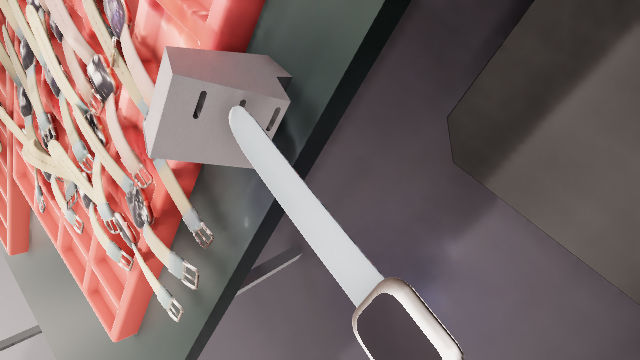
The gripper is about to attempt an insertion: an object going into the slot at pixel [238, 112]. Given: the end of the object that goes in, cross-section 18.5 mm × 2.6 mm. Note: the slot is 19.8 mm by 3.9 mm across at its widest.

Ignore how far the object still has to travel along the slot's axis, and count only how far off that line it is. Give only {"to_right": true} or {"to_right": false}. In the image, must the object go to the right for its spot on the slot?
{"to_right": true}
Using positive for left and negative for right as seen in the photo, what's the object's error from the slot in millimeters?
+3.8 mm
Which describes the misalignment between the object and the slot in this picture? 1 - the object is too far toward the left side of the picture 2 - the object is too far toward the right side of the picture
1
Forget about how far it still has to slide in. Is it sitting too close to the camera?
Yes
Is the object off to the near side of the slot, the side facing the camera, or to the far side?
near
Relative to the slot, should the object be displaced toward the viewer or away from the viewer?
Away from the viewer
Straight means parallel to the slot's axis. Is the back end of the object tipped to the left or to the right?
right
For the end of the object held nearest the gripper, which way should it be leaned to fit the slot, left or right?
left
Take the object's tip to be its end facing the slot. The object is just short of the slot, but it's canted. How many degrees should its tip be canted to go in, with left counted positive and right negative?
-10°
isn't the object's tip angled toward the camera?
yes
